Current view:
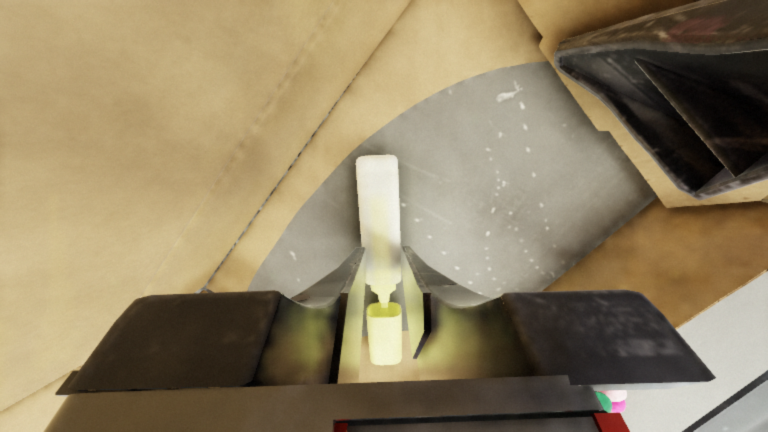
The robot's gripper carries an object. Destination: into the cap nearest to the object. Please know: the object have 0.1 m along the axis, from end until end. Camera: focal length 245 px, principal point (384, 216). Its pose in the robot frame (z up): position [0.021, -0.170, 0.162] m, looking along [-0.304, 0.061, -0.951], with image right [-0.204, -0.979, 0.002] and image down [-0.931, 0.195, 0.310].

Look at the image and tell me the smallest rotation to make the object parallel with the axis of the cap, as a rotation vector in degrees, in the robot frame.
[0, 2, 0]
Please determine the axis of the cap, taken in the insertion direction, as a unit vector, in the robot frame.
[-0.99, 0.17, 0.00]
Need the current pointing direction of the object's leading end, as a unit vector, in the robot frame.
[-0.99, 0.16, -0.03]
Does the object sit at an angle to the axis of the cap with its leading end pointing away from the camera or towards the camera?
away
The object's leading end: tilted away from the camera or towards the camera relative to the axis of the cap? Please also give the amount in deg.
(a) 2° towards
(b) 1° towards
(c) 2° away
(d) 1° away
c
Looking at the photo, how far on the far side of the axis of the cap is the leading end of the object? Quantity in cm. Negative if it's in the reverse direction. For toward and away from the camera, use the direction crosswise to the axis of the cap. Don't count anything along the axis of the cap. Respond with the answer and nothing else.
0.01
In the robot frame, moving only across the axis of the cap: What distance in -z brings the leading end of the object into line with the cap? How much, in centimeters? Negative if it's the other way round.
-0.01
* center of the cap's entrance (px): (383, 309)
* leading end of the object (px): (384, 307)
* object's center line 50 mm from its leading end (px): (380, 239)
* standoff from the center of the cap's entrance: 0.20 cm
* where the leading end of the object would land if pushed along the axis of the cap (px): (384, 309)
